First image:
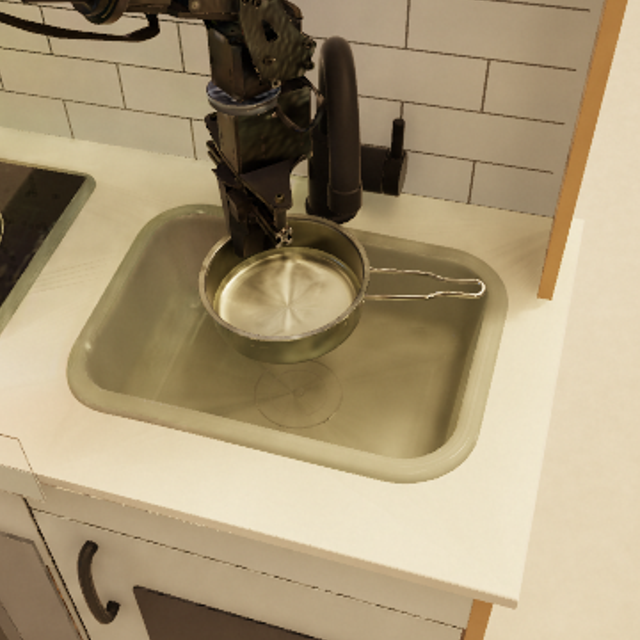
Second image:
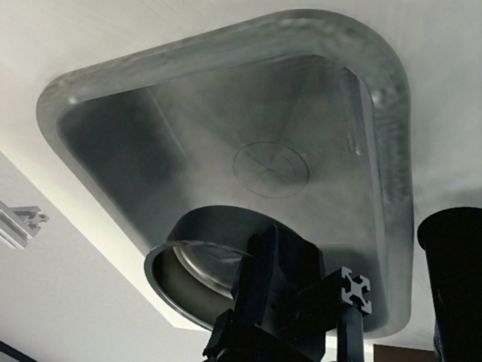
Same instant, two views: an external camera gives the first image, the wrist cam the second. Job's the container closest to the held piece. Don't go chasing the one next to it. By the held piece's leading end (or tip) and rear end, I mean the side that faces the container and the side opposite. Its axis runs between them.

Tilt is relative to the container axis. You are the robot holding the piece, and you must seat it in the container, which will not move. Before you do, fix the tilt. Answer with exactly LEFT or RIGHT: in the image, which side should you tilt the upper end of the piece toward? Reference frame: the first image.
RIGHT
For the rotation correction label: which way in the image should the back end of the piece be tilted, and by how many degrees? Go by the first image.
Right, 4°
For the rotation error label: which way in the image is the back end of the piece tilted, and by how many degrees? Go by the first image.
Left, 4°
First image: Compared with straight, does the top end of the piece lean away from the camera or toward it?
toward
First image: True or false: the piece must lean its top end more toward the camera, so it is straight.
False
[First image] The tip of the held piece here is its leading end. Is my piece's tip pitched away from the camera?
Yes.
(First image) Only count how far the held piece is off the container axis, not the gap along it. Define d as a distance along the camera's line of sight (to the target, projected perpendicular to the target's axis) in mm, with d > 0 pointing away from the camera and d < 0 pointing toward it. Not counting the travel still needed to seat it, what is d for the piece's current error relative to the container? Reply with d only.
2.1
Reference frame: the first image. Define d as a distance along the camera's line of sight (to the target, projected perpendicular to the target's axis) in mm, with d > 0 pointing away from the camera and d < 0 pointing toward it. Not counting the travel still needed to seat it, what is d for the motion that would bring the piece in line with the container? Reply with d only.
-2.1
